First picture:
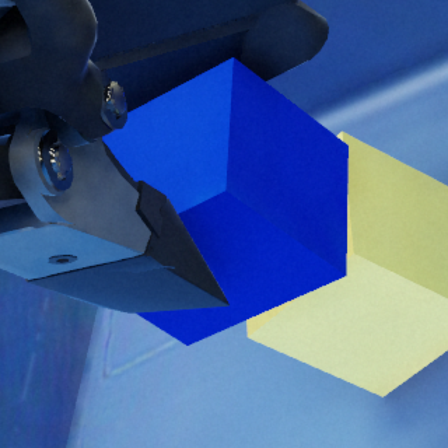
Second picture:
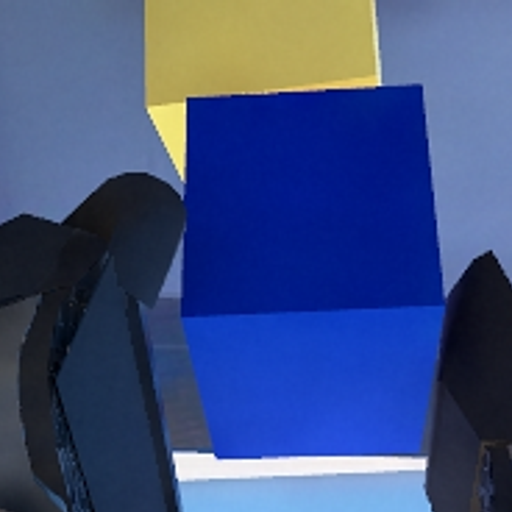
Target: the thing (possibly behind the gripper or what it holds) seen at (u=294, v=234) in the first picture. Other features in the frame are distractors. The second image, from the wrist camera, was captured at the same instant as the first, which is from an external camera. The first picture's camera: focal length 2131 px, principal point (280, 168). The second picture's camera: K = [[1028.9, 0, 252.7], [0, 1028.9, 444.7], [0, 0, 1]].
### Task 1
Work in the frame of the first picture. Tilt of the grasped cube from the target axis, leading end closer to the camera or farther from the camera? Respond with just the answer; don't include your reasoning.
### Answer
Farther
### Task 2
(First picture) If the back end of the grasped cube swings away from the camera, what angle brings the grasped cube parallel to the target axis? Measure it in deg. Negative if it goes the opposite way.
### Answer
7
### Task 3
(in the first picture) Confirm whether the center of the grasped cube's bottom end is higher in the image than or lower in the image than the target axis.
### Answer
Lower
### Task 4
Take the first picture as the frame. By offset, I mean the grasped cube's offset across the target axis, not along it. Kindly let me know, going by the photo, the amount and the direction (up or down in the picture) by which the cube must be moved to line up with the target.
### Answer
Up, 3.9 mm
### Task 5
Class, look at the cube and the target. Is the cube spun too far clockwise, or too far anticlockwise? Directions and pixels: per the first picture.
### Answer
clockwise
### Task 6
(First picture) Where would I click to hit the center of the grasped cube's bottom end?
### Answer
(267, 246)
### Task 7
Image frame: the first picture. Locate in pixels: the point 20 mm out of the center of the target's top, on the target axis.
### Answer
(203, 189)
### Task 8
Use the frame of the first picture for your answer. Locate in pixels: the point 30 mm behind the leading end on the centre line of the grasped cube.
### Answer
(148, 163)
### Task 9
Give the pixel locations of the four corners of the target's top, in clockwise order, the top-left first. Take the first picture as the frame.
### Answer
(240, 216), (342, 130), (353, 253), (246, 338)
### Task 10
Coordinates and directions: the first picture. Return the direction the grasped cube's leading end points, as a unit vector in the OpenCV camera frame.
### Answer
[0.65, 0.47, 0.60]
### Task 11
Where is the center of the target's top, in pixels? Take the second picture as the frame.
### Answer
(278, 155)
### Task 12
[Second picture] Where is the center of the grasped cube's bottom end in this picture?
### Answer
(307, 191)
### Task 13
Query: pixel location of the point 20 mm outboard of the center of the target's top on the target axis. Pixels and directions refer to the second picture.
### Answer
(284, 298)
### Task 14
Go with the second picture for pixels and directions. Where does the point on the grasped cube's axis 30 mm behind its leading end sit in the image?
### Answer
(314, 393)
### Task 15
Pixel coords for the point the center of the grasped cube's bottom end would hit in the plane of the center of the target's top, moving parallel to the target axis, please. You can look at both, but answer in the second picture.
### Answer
(305, 162)
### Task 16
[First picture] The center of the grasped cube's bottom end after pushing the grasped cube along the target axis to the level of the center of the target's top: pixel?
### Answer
(286, 255)
